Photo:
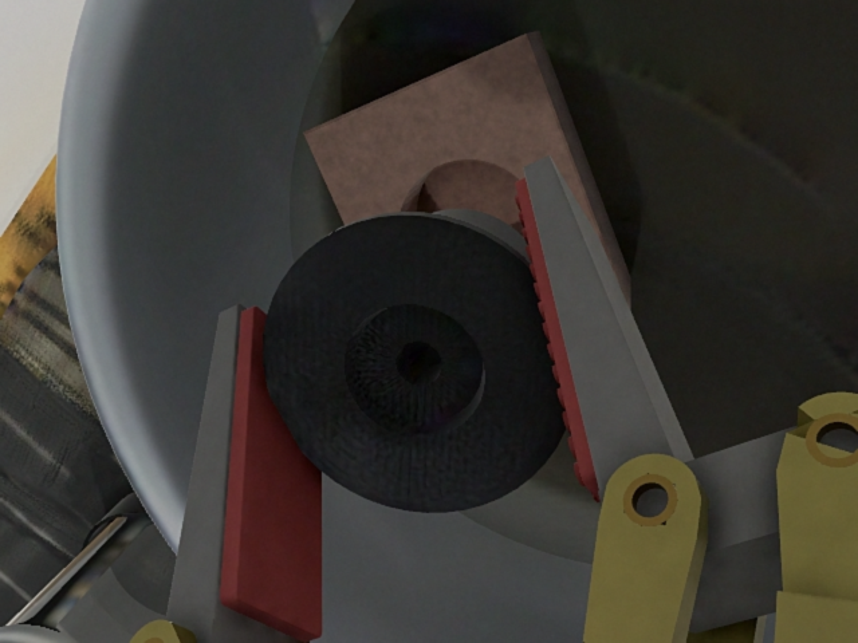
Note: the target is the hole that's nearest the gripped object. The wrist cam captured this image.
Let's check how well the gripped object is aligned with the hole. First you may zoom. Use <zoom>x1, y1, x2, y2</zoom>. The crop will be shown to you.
<zoom>330, 0, 760, 430</zoom>
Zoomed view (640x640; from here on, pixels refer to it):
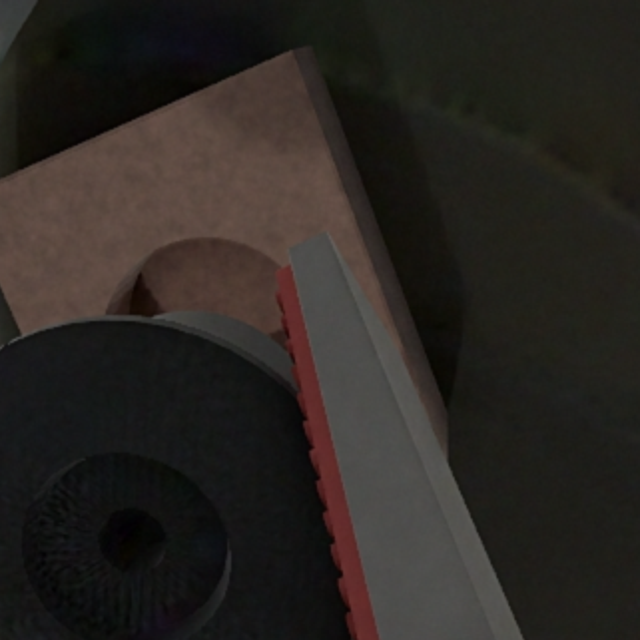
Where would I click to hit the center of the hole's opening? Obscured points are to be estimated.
(207, 347)
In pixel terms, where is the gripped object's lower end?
(195, 435)
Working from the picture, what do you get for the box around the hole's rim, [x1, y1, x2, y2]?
[102, 237, 318, 451]
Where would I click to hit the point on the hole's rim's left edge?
(101, 341)
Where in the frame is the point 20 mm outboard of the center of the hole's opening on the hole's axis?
(188, 373)
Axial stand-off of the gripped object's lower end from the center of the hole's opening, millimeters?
67.6 mm
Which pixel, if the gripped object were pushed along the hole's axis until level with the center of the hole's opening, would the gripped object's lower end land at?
(258, 329)
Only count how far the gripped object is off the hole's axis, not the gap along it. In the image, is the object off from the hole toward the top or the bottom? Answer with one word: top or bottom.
top
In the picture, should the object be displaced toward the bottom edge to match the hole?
Yes
